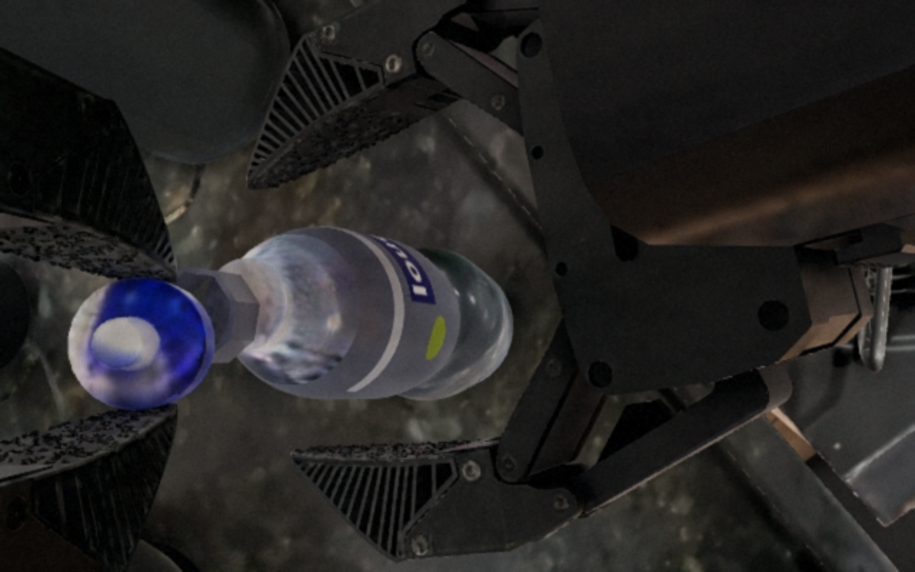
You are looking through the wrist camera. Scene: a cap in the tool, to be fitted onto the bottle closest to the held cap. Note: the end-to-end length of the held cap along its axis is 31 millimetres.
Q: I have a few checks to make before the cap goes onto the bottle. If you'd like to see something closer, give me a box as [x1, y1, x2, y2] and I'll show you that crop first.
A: [0, 120, 400, 520]
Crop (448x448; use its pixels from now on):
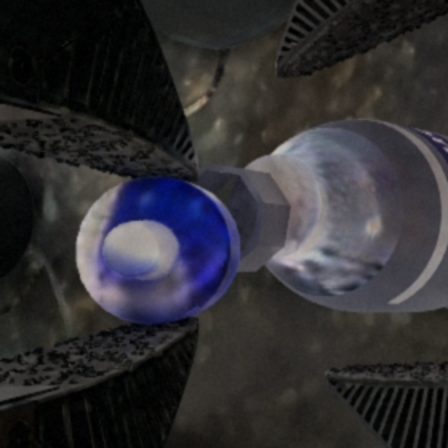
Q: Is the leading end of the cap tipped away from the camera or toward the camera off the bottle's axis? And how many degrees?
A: 23 degrees away
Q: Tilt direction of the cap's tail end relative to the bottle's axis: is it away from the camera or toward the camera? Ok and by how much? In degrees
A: 23 degrees toward
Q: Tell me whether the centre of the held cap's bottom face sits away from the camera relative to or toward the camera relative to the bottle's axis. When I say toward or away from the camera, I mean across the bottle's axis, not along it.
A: Away
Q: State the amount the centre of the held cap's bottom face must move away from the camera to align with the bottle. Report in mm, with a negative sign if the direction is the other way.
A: -5.6
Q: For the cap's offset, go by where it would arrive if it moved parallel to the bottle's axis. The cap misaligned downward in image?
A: Yes
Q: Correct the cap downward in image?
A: No
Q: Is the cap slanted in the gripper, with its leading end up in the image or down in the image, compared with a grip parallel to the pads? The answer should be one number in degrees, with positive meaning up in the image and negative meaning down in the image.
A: 0
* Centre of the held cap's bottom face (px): [169, 250]
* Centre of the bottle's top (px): [215, 217]
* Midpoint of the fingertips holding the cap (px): [170, 249]
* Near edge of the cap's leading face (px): [241, 253]
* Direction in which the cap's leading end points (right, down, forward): [-0.12, 0.07, 0.99]
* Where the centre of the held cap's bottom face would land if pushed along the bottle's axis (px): [191, 250]
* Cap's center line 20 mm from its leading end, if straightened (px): [105, 249]
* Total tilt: 23 degrees
